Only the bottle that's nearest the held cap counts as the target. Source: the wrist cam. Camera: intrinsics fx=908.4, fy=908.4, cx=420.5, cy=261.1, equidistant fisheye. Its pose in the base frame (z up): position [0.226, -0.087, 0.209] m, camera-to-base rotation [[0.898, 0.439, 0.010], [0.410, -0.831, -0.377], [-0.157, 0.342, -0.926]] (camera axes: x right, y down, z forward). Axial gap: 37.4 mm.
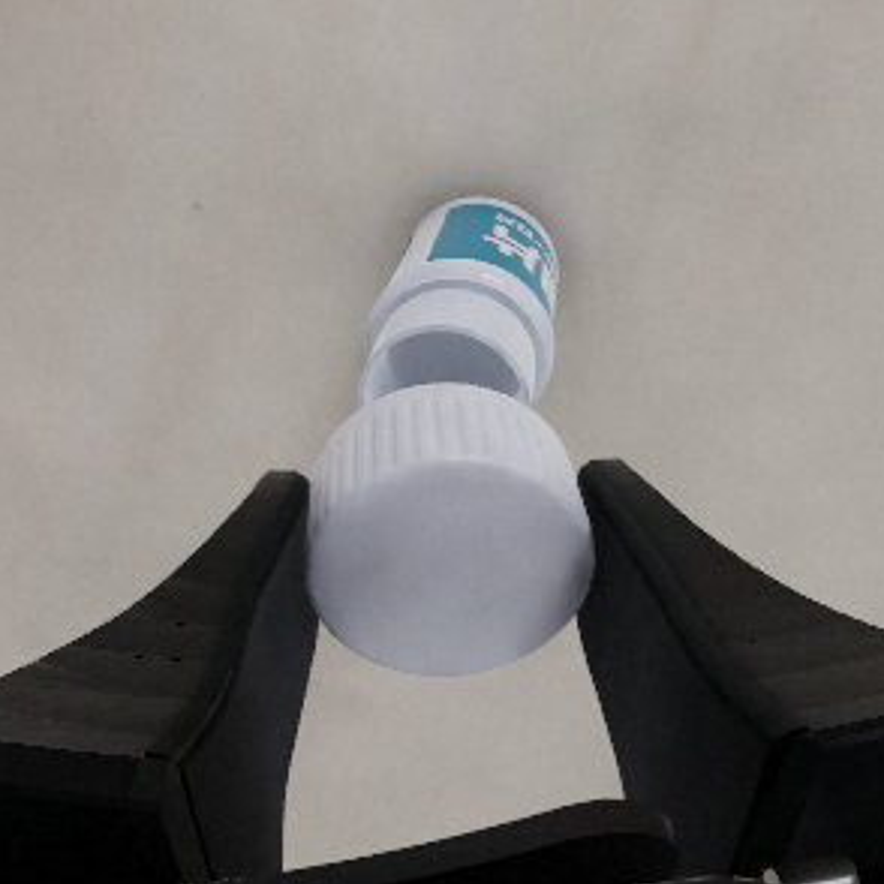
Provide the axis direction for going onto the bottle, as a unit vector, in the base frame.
[0.00, 0.00, -1.00]

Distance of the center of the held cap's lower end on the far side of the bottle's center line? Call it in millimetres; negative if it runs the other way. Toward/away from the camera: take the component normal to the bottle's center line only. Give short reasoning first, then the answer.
Leading end at (442, 496), bottle at (443, 404)
Gap along the axis ≈ 37.4 mm
Pushed straight on, it lands at (471, 372)
Its miss has a component of 37.5 px closer to the camera
Scale that way ≈ 5.01 px/mm
Offset = 37.5 / 5.01 = 7.5 mm
=> -7.5

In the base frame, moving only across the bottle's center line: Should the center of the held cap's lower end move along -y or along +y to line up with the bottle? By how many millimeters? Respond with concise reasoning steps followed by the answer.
Move right ≈ -3.3 mm, along [0.98, 0.22, 0.00]
Move farther from the camera ≈ 7.5 mm, along [0.22, -0.98, 0.00]
y: -3.3 × 0.22 + 7.5 × -0.98 = -8.1 mm
=> -y, 8.1 mm

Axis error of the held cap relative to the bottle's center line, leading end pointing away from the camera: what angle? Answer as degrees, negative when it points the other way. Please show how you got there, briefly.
Leading end at (442, 496)
10 mm back along its center line: (447, 540)
If it were straight, that would be at (431, 540)
The difference has a component of 3.1 px closer to the camera
At about 6.09 px/mm, that's 3.1 / 6.09 = 0.5 mm
Its rear end leans asin(0.5 / 10) = 3° that way, so its leading end points farther from the camera
=> +3

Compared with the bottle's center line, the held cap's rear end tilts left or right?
Right

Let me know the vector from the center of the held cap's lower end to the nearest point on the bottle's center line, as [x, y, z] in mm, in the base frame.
[-1.6, -8.0, 0.0]
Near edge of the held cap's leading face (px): (471, 382)
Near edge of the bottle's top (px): (463, 327)
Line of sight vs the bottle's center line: 30°
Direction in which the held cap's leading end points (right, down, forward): [-0.05, -0.34, 0.94]
